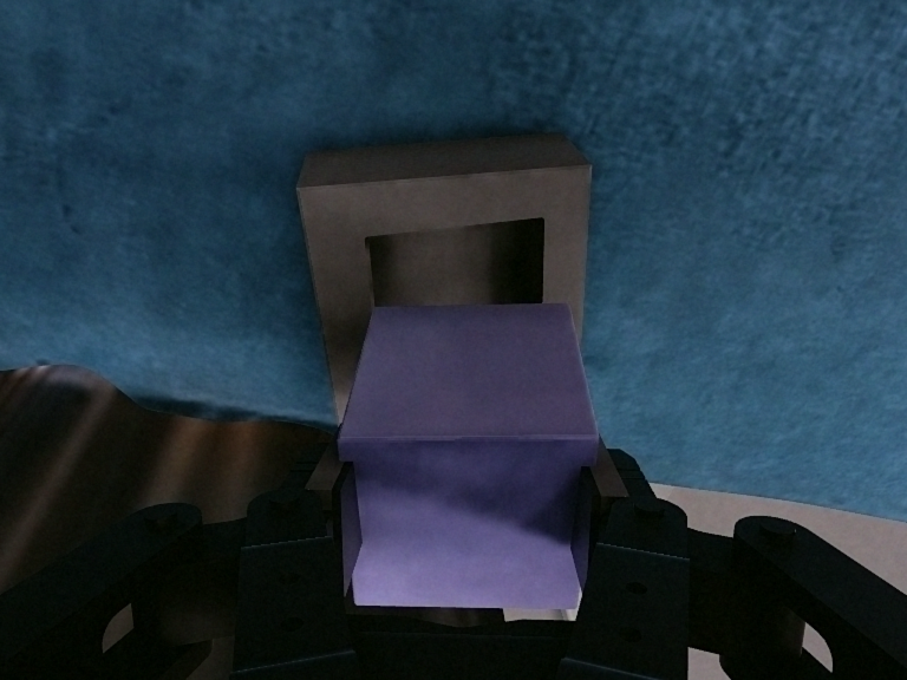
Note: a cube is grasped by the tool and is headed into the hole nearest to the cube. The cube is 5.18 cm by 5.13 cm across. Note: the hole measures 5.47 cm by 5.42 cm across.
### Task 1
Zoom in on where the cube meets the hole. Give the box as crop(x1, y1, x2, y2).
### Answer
crop(310, 150, 820, 660)
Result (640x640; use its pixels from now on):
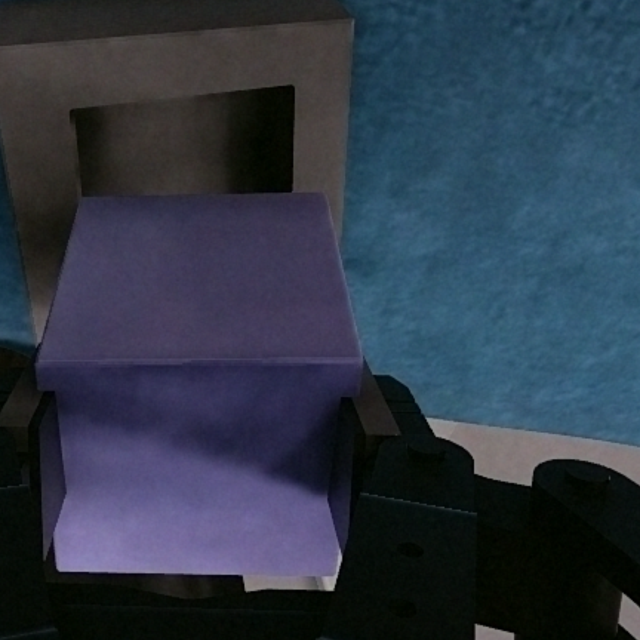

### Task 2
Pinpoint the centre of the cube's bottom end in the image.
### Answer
(199, 293)

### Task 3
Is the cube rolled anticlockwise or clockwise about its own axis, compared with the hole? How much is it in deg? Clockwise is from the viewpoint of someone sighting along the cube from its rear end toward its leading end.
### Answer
2° clockwise

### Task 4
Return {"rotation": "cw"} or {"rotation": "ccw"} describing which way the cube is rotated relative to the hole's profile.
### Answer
{"rotation": "cw"}

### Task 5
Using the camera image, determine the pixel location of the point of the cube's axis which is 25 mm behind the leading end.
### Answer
(197, 369)

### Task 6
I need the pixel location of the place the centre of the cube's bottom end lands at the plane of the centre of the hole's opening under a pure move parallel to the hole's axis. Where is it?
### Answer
(184, 218)

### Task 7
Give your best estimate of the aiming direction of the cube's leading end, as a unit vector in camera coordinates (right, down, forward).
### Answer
[0.04, -0.53, 0.84]

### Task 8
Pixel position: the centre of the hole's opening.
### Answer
(184, 197)

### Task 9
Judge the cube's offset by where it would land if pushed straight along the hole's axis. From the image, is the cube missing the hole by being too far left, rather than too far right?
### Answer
Yes

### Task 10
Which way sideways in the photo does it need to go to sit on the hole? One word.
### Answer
right

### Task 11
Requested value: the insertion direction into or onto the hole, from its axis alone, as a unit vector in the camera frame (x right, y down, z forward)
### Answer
[-0.10, -0.52, 0.85]

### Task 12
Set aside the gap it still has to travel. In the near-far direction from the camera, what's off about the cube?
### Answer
It's too far from the camera.

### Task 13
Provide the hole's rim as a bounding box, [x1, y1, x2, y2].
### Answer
[62, 85, 295, 298]
